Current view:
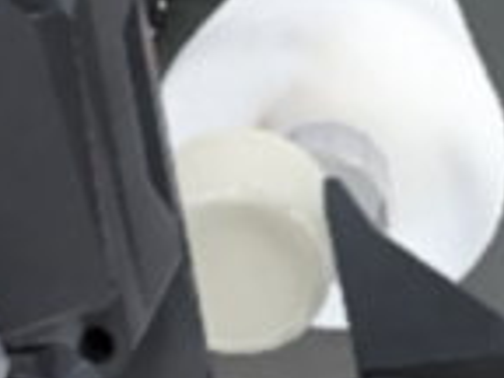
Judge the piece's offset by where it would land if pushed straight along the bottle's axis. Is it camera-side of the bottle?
Yes.

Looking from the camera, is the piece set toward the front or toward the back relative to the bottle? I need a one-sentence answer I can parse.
It is set toward the front.

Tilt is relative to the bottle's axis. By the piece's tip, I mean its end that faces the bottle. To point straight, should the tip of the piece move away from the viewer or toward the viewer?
away

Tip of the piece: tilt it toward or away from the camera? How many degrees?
Away, 4.9°

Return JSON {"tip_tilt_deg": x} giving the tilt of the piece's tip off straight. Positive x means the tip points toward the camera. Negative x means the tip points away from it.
{"tip_tilt_deg": 4.9}

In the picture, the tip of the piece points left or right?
left

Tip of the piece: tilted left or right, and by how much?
Left by 5.7°

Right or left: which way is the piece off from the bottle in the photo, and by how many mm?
Left, 17.7 mm
